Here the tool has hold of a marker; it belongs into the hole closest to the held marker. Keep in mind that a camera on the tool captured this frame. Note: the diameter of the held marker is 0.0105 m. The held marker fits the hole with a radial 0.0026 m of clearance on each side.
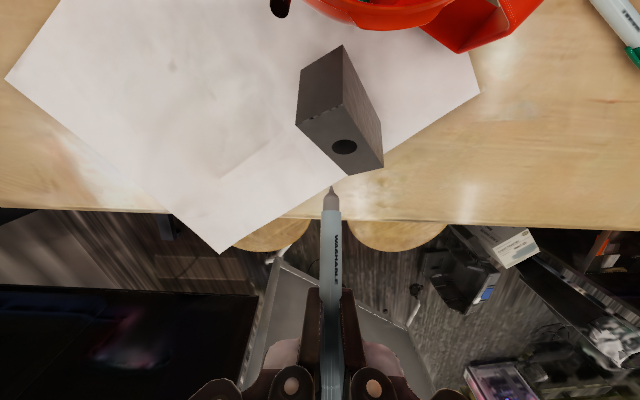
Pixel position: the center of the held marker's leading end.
(331, 185)
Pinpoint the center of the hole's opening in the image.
(344, 147)
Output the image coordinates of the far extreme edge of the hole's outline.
(344, 154)
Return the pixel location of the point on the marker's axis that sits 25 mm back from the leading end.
(330, 232)
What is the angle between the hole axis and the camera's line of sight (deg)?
55
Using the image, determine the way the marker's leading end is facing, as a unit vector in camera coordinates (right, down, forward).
[0.03, -0.95, 0.30]
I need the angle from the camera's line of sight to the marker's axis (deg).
69
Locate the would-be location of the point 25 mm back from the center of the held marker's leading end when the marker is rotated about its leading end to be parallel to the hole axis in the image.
(330, 232)
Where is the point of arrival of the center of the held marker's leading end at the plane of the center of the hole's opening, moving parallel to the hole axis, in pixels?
(332, 140)
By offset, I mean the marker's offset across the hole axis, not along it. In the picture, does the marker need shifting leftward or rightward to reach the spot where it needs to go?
It needs shifting rightward.
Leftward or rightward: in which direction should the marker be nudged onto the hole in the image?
Rightward
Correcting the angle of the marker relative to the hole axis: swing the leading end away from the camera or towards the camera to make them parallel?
away
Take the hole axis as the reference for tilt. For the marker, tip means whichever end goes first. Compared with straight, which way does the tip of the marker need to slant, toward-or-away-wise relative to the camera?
Away from the camera
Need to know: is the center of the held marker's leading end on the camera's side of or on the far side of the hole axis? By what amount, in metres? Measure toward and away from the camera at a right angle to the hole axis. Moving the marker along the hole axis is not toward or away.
0.0067 m to the camera's side
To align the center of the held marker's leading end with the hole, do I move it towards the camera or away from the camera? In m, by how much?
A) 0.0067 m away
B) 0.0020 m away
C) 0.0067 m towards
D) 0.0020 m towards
A
